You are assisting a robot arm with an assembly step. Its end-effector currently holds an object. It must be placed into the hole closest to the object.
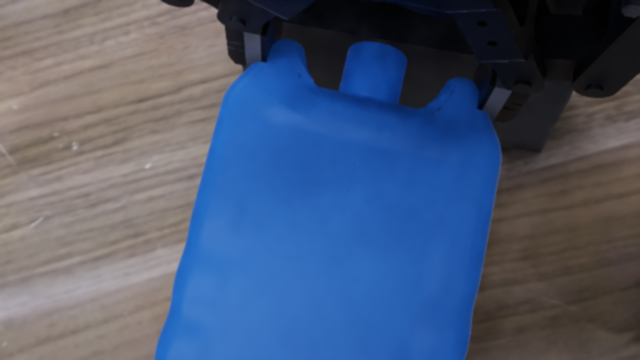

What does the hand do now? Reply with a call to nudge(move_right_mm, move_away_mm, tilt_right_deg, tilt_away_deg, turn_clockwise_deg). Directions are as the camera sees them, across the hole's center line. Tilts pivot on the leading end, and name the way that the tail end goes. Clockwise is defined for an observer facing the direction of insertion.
nudge(2.0, 4.8, 0, -5, -5)
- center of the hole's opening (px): [391, 22]
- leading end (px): [378, 53]
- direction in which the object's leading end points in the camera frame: [0.22, -0.94, 0.24]
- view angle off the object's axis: 66.8°
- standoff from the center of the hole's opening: 15 mm
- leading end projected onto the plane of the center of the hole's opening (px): [387, 13]
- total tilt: 5.1°
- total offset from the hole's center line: 5 mm
